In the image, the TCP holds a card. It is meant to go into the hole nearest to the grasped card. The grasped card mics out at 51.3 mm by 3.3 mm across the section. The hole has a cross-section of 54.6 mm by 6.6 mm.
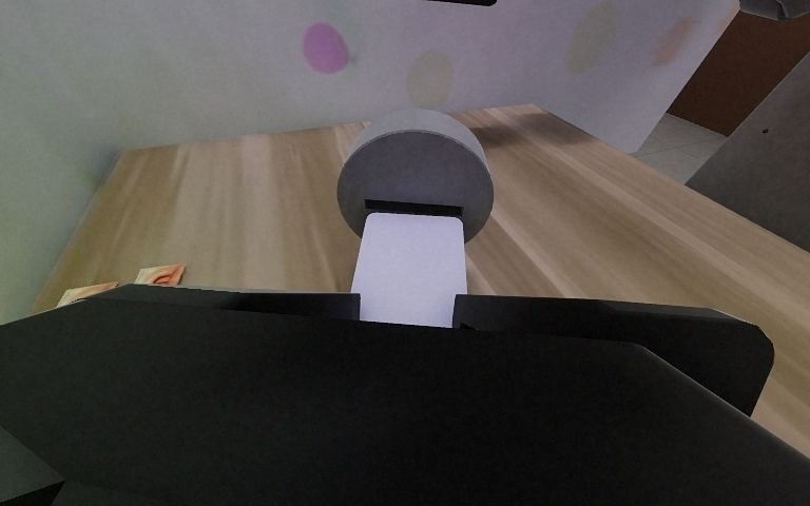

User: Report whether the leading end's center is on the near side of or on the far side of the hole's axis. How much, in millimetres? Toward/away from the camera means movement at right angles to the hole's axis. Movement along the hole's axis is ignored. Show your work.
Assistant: Leading end at (414, 217), hole at (413, 207)
Gap along the axis ≈ 5.2 mm
Pushed straight in, it lands at (415, 210)
Its miss has a component of 3.2 px to the far side
Scale that way ≈ 1.42 px/mm
Offset = 3.2 / 1.42 = 2.3 mm
So: far side, 2.3 mm
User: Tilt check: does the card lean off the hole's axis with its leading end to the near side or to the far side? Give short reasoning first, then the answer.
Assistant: If it were straight, the card would be seen about 40° from end-on
It's seen about 47° from end-on
Its back end leans 47 - 40 = 7° to the far side, so its leading end points to the near side
So: near side
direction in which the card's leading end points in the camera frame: [0.08, -0.81, 0.58]
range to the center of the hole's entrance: 15.0 cm
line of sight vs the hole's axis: 38°
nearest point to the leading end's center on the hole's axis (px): (413, 213)
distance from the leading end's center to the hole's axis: 2.4 mm
